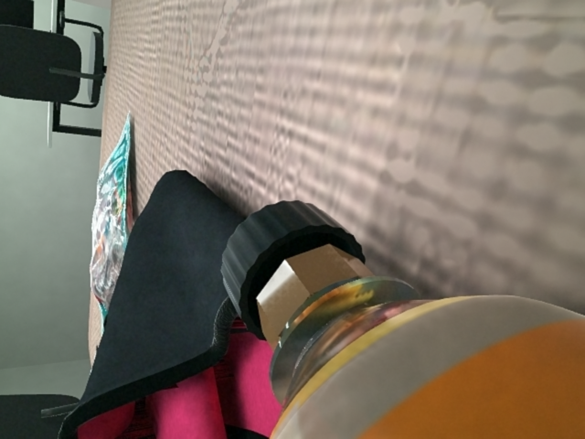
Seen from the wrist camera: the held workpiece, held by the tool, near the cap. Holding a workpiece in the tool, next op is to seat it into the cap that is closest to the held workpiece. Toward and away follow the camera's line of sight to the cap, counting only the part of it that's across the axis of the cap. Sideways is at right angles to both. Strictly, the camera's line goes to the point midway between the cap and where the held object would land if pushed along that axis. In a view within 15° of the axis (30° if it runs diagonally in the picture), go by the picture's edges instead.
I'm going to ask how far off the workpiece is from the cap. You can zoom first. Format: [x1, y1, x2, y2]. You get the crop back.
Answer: [180, 99, 520, 439]
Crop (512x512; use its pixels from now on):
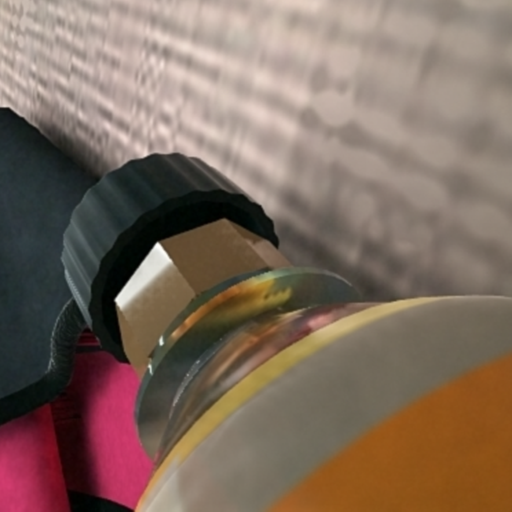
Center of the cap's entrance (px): [189, 284]
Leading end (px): [197, 295]
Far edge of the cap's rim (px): [228, 332]
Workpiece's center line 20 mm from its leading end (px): [270, 395]
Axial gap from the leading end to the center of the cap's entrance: 2.7 mm
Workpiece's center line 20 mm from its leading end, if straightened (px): [272, 388]
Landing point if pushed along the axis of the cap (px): [189, 285]
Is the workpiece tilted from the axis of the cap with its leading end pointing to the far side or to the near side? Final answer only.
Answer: Near side
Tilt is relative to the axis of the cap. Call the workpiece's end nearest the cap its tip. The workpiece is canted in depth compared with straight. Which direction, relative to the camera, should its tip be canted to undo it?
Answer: Away from the camera
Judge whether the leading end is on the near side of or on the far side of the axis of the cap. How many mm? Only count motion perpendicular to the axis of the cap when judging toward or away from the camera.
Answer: Far side, 0.2 mm
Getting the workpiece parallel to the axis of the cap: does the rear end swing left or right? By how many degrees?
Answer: Right, 2°
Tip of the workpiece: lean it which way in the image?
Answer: Left
